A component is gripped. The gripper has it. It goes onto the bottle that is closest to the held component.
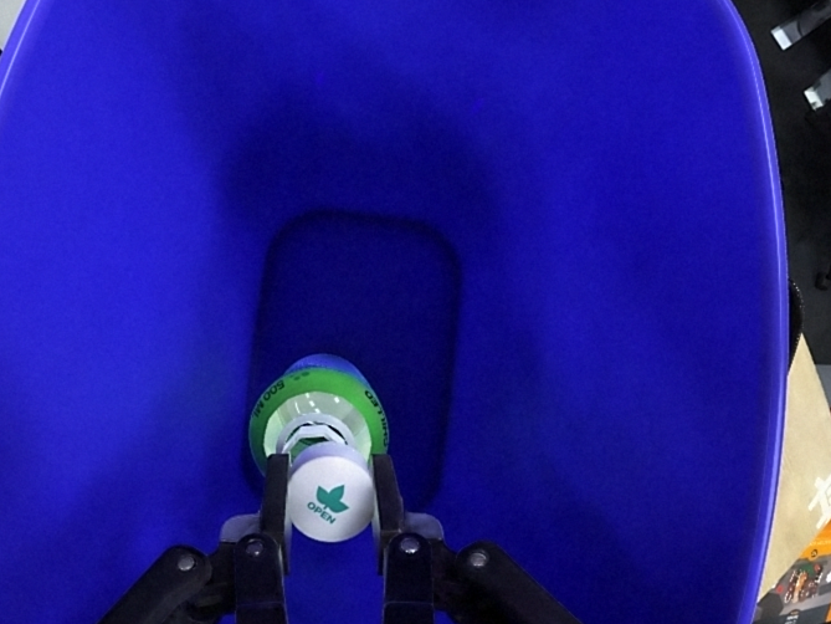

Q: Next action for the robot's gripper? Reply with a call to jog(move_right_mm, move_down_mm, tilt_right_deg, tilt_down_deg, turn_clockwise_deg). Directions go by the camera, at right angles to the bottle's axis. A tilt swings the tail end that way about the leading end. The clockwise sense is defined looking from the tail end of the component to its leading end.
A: jog(-5.6, -5.3, -1, -1, 0)
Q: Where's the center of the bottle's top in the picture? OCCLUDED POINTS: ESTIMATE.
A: [314, 464]
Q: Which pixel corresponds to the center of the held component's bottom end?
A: [330, 481]
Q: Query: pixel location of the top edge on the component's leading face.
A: [329, 441]
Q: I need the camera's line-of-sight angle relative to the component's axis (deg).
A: 17°
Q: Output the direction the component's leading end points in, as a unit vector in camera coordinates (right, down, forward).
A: [-0.10, 0.07, 0.99]
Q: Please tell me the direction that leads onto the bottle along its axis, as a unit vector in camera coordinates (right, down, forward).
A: [-0.09, 0.09, 0.99]
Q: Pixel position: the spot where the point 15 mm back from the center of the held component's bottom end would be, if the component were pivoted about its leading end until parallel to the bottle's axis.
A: [330, 494]
